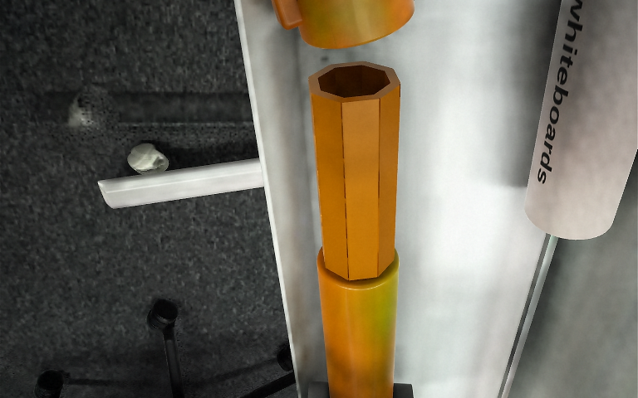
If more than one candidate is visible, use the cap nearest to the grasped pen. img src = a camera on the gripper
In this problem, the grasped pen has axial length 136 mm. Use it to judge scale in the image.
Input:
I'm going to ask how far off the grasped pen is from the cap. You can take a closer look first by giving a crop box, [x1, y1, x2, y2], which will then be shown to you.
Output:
[170, 0, 500, 330]
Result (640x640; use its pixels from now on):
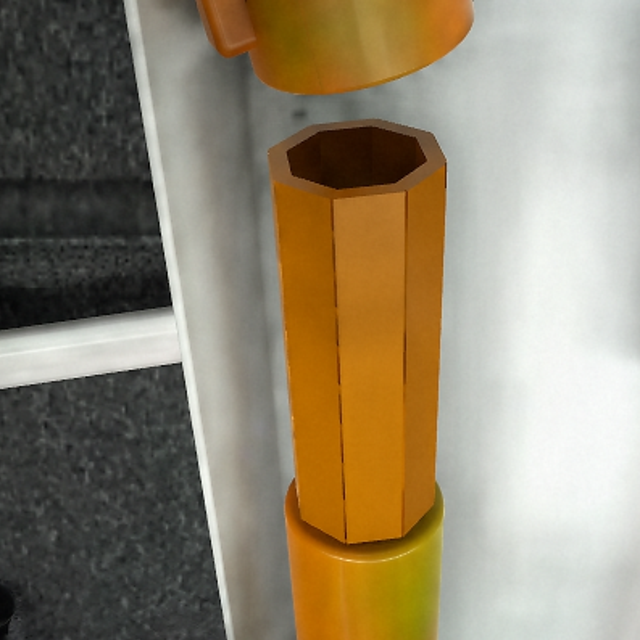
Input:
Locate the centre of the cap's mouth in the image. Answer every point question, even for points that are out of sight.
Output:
x=362, y=42
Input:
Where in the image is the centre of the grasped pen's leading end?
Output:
x=355, y=156
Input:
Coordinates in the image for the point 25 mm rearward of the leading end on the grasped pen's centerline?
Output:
x=361, y=410
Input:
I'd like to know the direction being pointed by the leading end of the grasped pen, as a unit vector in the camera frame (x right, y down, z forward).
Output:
[-0.06, -0.78, -0.62]
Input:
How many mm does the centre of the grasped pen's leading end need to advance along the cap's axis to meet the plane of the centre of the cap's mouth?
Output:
7.2 mm
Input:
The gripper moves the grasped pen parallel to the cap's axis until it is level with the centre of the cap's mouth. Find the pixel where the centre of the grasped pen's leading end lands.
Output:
x=334, y=66
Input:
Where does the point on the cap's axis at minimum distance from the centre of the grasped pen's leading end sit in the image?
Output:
x=381, y=130
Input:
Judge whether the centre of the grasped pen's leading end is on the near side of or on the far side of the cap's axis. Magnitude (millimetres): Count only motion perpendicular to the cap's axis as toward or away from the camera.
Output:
3.0 mm to the near side
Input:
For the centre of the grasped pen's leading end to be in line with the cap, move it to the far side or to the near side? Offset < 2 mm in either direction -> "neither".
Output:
far side
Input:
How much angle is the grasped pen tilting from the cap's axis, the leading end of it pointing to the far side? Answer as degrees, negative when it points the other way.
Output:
2
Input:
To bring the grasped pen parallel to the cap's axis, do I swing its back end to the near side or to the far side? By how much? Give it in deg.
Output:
2 degrees to the far side
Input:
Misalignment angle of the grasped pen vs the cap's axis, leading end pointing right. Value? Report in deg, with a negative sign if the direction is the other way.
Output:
11
